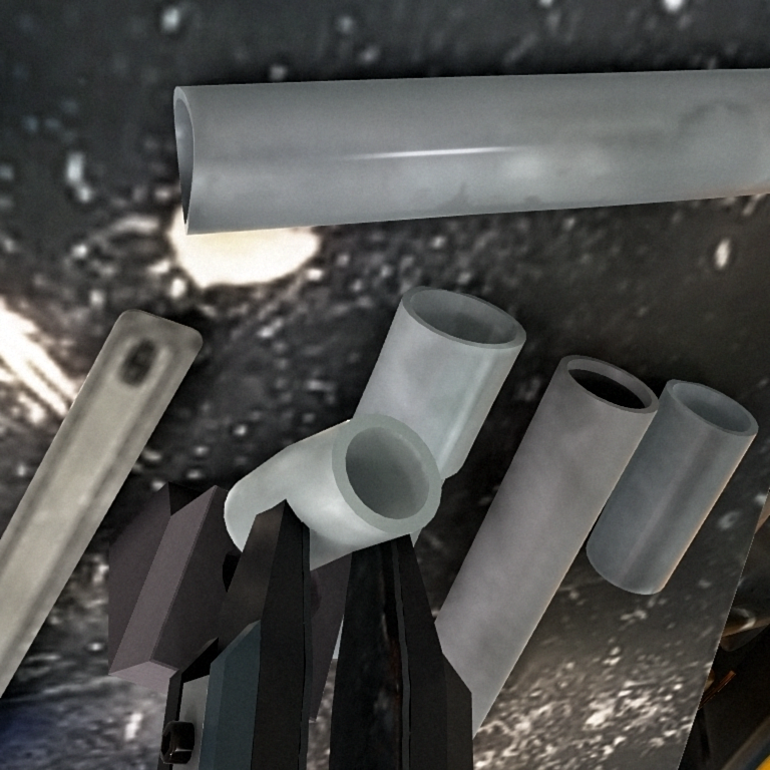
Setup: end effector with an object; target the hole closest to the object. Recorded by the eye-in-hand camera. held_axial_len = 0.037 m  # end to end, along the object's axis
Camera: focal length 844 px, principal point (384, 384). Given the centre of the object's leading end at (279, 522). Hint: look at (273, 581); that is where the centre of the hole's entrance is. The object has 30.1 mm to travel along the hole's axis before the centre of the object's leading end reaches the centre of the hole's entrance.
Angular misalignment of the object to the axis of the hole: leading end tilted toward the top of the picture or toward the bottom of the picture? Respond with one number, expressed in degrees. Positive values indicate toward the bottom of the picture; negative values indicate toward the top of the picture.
-1
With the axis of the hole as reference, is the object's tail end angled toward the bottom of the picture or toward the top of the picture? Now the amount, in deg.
down, 1 degree
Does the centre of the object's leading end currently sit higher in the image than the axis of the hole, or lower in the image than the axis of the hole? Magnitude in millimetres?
higher, 9.6 mm
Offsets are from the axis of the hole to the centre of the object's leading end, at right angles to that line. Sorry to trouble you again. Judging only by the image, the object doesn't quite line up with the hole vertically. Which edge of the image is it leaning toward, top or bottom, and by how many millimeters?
Top, 9.6 mm
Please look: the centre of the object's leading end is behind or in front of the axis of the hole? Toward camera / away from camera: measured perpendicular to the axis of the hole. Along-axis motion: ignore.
in front
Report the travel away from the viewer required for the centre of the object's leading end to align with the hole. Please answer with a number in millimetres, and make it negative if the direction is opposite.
9.4
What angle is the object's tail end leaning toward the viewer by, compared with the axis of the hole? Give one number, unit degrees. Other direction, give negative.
1
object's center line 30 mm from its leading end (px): (365, 483)
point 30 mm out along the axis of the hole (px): (342, 552)
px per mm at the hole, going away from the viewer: 4.3
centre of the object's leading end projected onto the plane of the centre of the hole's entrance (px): (217, 555)
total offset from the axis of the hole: 13.5 mm
